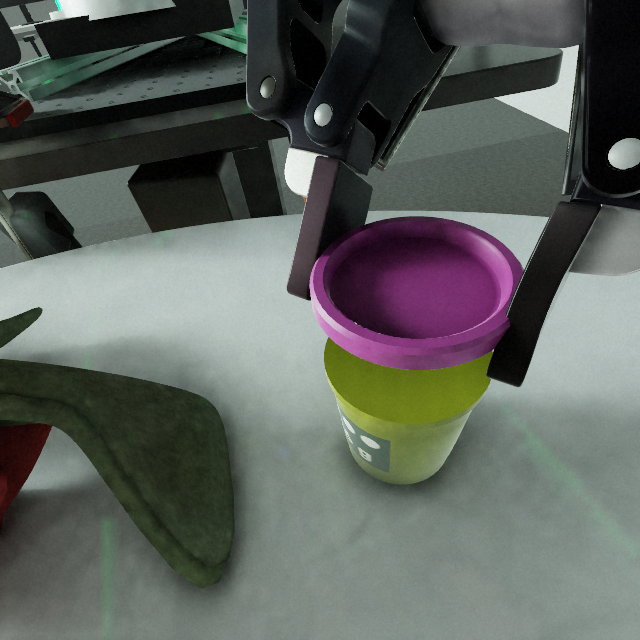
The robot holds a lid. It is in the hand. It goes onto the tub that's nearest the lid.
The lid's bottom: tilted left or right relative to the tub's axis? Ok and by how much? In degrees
left, 1°

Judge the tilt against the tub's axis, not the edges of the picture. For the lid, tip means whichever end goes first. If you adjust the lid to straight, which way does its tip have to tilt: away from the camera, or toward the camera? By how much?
Toward the camera, 2 degrees

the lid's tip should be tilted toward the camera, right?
yes

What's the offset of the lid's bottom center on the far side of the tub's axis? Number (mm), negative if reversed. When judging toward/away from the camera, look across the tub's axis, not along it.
2.1

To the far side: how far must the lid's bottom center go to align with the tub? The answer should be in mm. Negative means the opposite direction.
-2.1
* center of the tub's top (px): [405, 350]
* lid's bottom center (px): [411, 290]
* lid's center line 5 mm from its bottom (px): [412, 274]
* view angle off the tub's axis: 41°
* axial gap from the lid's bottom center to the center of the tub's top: 20.4 mm
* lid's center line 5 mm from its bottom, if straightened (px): [411, 274]
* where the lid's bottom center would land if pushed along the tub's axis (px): [408, 345]
